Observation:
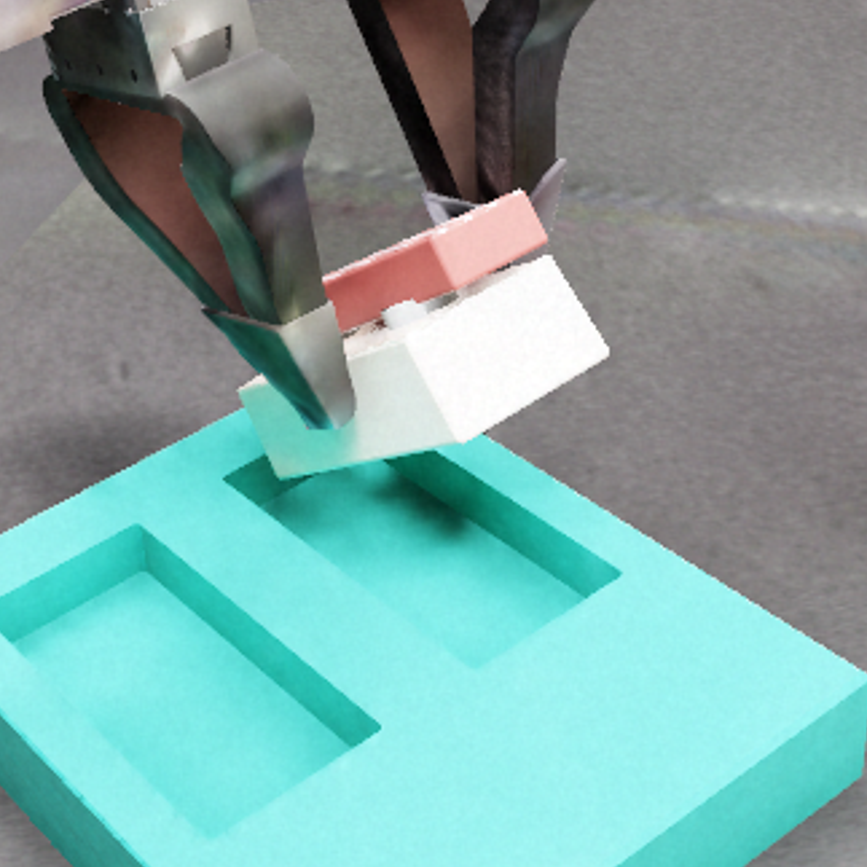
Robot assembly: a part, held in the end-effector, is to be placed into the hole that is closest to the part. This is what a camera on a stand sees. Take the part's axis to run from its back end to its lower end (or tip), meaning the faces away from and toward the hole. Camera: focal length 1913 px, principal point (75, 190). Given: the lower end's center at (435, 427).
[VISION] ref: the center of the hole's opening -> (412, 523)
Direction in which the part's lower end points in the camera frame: [0.44, 0.89, -0.08]
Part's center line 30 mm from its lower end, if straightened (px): (430, 293)
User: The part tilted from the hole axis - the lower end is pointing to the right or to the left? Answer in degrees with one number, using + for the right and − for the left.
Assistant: +24.2
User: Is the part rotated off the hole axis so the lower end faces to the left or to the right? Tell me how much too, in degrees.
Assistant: Right, 24.2 deg
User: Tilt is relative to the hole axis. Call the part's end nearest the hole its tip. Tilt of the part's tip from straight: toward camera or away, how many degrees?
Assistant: Toward, 30.0°
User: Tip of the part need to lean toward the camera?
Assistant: No
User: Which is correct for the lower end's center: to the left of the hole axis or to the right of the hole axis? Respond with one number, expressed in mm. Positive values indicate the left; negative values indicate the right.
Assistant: -5
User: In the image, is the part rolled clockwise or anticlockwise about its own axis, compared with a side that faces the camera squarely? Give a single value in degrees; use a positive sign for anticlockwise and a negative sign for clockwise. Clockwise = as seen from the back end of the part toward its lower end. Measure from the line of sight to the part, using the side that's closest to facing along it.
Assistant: +30.2
